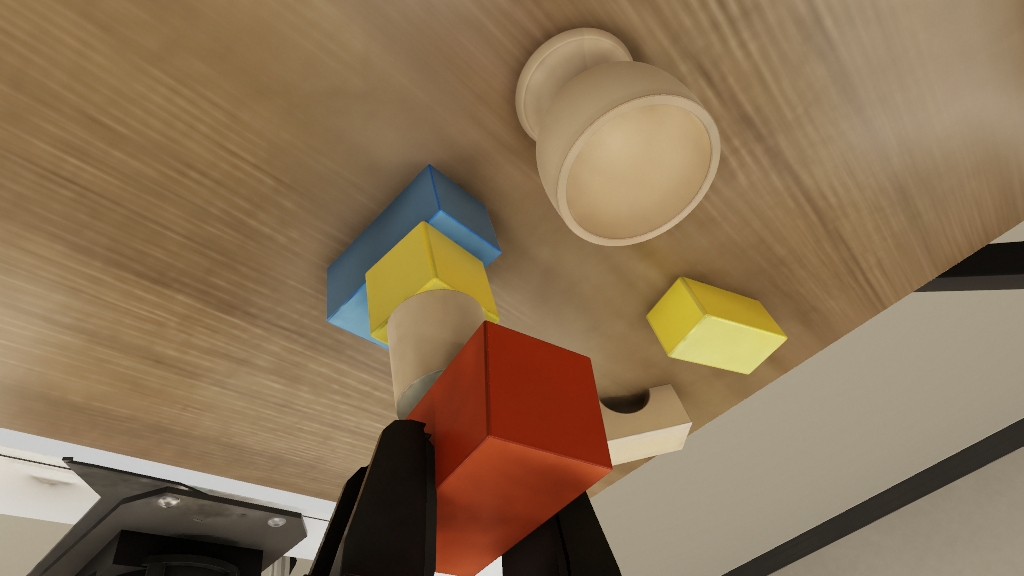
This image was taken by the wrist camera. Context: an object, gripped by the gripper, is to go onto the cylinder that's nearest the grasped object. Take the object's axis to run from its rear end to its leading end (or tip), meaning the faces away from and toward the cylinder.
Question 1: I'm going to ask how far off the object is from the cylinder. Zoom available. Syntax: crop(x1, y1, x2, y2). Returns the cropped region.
crop(330, 286, 620, 576)
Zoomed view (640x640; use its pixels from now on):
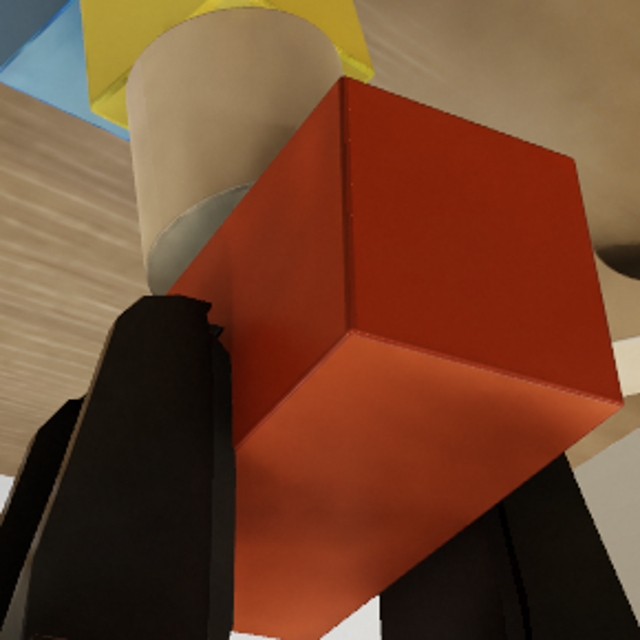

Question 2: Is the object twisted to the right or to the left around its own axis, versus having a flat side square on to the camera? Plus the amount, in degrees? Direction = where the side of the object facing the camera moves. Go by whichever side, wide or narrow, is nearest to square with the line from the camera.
29.3° right

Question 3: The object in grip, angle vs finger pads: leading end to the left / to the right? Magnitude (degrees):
0.4° left

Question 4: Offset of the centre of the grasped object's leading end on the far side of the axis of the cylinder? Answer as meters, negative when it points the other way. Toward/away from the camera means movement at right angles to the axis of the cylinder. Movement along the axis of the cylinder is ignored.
-0.0041

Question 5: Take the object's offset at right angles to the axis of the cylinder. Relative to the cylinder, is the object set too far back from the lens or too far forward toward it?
Too far forward toward the lens, 4.1 mm.

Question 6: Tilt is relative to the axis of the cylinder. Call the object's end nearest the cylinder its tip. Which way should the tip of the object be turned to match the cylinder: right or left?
Left

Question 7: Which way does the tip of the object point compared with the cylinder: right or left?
Right
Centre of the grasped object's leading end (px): [322, 272]
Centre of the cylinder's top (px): [269, 259]
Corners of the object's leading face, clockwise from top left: [338, 71], [579, 158], [312, 418], [103, 369]
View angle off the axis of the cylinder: 54.4°
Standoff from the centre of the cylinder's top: 0.0064 m
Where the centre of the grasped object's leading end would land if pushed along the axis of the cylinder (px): [313, 228]
